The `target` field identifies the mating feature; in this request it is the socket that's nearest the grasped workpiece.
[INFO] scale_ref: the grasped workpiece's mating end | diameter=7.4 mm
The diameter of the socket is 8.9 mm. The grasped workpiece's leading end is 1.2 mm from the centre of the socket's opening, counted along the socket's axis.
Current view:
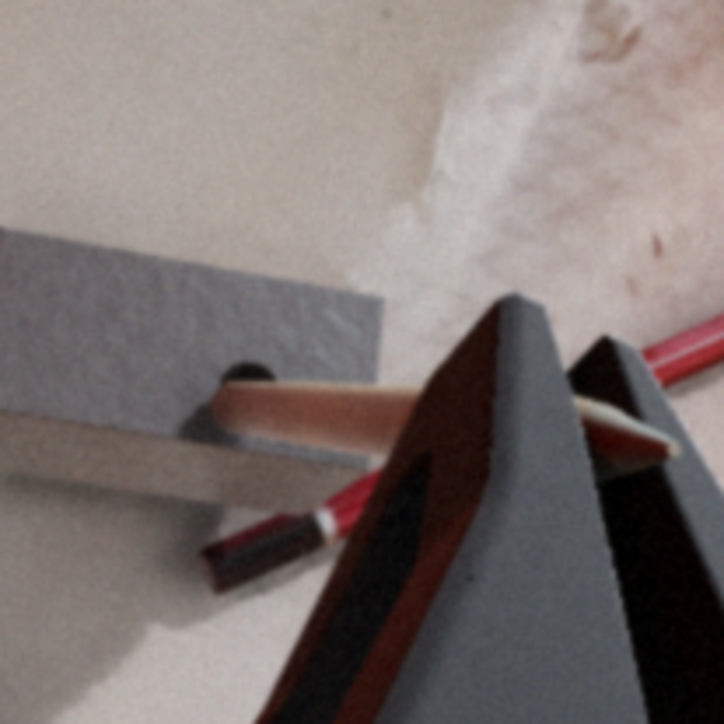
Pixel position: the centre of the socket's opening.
(249, 391)

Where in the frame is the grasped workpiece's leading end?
(233, 406)

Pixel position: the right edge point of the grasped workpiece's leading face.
(259, 408)

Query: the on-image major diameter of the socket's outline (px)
62 px

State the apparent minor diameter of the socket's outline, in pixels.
58 px

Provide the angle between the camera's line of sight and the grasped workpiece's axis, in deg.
13°

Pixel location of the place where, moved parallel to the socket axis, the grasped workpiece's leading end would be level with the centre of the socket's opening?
(232, 408)

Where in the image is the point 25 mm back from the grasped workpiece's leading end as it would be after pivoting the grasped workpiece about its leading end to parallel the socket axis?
(275, 362)

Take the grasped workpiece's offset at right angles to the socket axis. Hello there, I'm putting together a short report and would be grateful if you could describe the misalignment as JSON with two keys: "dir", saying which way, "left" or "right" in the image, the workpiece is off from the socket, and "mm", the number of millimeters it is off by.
{"dir": "left", "mm": 2.5}

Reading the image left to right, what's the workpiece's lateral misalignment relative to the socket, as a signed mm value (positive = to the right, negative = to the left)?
-2.5 mm

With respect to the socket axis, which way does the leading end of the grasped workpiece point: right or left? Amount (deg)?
Left, 1°

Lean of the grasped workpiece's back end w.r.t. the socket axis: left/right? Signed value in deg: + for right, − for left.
1

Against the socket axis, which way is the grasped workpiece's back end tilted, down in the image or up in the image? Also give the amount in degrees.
Down, 14°

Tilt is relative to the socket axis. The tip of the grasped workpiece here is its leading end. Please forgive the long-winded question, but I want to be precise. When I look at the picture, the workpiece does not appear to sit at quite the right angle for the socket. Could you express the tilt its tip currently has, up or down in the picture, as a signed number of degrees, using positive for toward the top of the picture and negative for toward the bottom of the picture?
+14°

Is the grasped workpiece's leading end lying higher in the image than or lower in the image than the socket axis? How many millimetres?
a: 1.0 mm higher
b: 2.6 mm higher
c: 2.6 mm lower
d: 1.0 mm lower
c

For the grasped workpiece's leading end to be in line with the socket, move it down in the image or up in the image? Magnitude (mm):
Up, 2.6 mm
